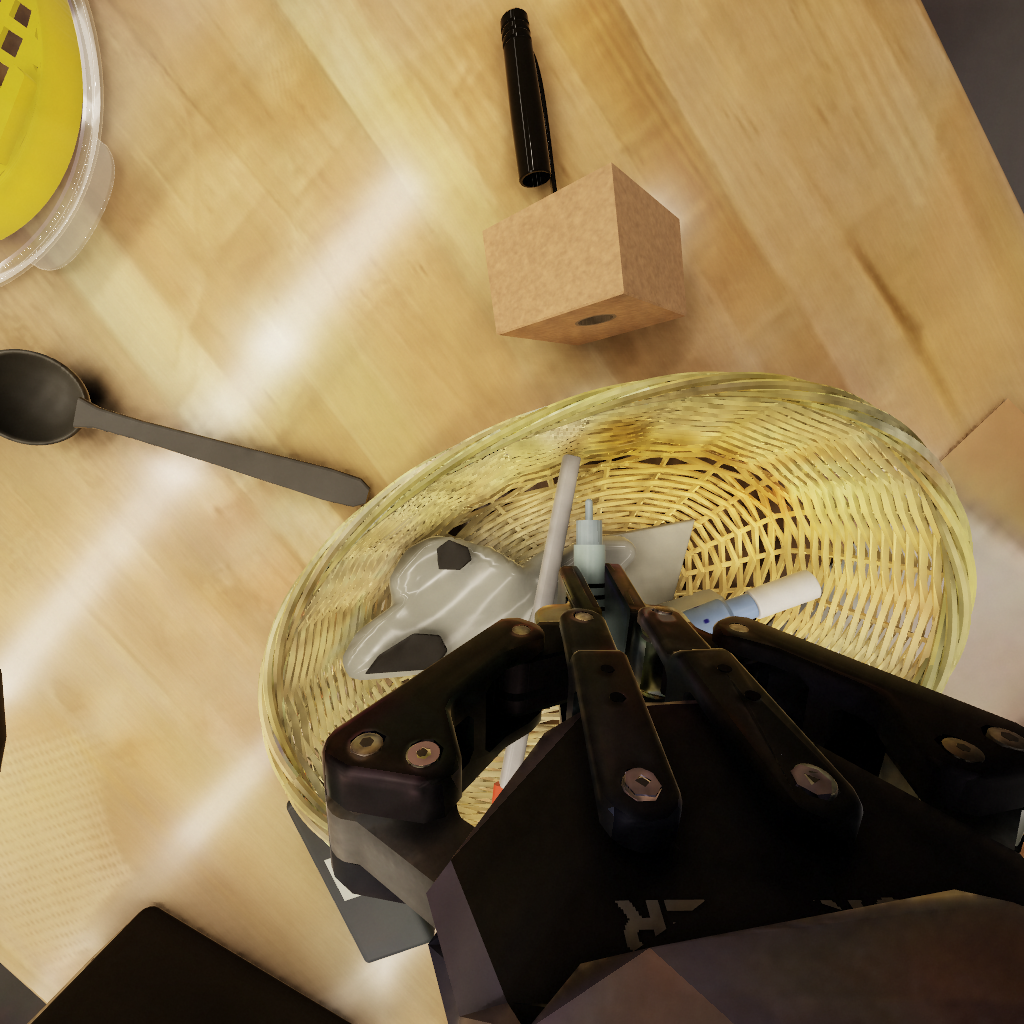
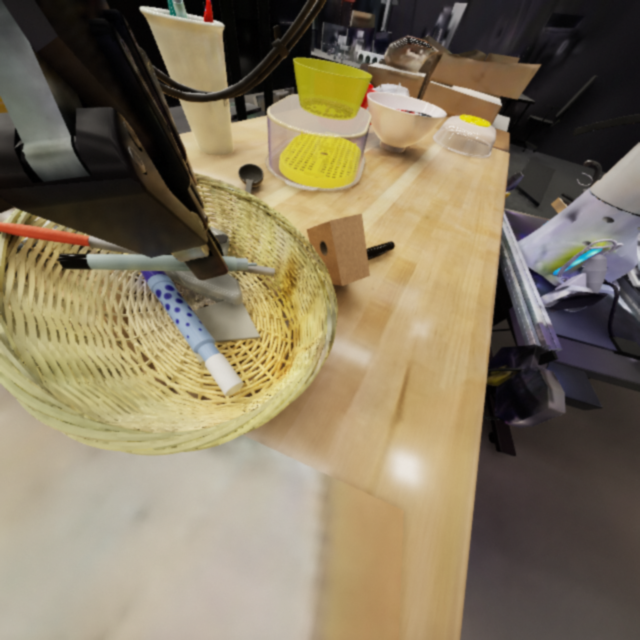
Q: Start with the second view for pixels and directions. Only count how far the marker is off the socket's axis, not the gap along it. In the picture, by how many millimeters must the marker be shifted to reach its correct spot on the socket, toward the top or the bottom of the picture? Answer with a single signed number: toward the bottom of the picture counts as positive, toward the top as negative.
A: +1.6 mm

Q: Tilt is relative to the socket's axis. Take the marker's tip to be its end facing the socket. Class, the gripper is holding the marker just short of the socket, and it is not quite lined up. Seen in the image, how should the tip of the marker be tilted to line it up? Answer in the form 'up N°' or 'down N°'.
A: up 16°

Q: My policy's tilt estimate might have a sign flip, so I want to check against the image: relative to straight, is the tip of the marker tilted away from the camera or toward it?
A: The tip is tilted away from the camera.

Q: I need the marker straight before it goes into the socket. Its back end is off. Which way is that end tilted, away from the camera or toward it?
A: Toward the camera.

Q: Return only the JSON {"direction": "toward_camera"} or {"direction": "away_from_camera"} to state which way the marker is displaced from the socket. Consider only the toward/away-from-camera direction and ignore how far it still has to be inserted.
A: {"direction": "away_from_camera"}
